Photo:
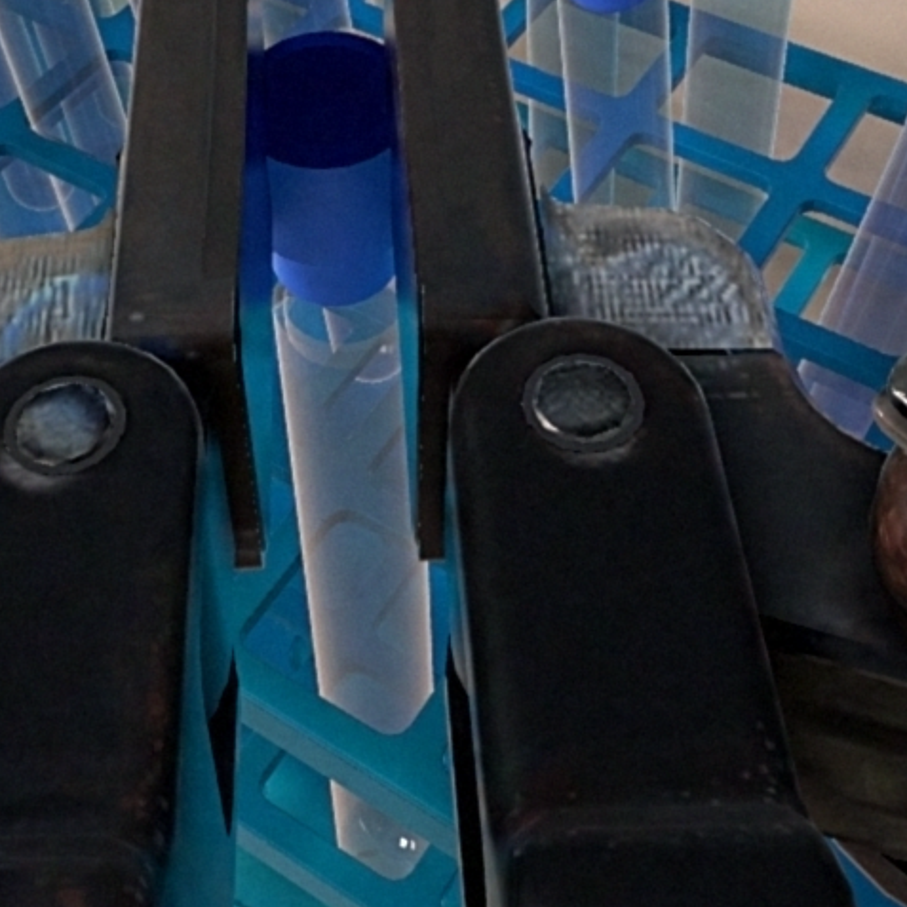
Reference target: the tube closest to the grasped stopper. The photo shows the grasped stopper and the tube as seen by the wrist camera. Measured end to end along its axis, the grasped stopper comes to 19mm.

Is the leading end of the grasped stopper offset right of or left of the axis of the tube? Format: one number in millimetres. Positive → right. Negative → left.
-0.3
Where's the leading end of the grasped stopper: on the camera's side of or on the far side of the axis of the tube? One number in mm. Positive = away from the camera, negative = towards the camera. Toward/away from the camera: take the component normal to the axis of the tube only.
-2.7
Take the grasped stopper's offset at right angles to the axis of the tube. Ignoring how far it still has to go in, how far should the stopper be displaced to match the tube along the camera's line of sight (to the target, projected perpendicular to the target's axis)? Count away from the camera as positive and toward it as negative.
+2.7 mm
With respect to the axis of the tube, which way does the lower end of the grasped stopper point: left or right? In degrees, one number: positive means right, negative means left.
-0.3
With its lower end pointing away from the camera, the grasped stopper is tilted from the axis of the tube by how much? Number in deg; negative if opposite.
6.0
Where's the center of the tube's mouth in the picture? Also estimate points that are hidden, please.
[344, 296]
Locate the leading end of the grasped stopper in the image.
[337, 260]
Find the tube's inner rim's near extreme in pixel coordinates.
[348, 344]
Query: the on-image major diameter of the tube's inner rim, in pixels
122 px
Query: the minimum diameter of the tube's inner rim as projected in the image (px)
91 px
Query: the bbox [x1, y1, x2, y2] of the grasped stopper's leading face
[272, 210, 402, 314]
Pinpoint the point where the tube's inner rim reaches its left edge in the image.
[283, 302]
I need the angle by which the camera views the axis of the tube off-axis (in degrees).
41.8°
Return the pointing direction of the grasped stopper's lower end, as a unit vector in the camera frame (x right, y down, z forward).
[0.03, 0.69, 0.73]
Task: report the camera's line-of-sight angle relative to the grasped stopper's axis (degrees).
37.0°
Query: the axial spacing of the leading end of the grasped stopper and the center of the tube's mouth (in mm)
7.2 mm
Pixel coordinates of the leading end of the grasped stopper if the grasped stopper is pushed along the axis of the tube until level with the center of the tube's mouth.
[342, 322]
